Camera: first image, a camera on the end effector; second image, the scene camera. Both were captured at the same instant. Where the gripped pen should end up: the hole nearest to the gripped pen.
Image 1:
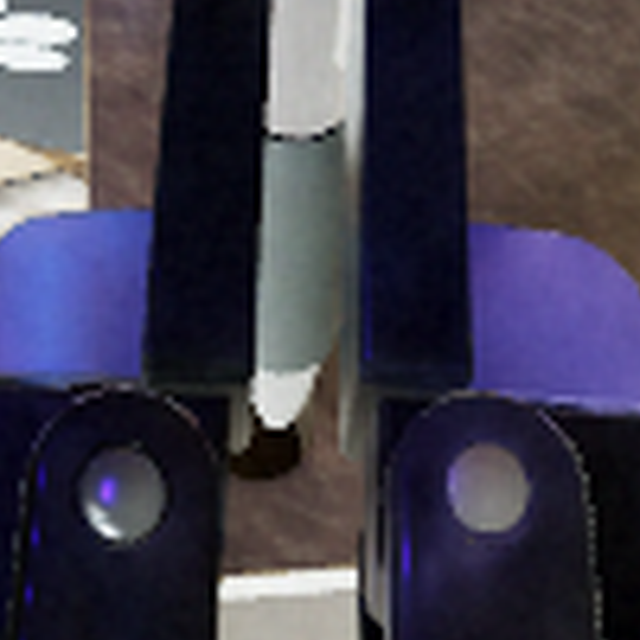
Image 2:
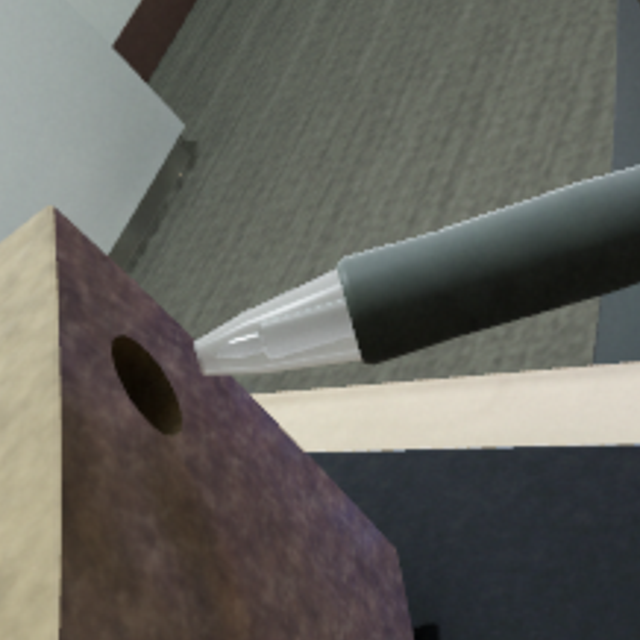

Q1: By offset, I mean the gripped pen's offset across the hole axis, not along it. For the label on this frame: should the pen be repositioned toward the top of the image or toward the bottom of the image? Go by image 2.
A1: Top

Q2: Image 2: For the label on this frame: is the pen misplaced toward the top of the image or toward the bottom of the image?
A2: Bottom

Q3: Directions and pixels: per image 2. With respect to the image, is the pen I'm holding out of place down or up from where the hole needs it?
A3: down

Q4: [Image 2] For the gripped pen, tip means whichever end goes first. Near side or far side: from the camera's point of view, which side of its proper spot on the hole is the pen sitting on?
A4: Near side

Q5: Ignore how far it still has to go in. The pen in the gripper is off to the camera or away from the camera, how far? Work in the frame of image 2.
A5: To the camera, 1.5 mm.

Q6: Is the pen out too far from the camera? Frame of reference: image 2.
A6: No

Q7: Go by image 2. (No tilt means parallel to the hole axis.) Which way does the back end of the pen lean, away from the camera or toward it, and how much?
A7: Away from the camera, 11 degrees.

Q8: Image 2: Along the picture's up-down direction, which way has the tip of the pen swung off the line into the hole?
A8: Upward

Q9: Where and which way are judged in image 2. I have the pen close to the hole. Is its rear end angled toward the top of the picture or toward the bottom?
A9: Bottom

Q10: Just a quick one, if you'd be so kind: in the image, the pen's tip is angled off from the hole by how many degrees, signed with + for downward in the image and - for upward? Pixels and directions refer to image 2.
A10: -17°
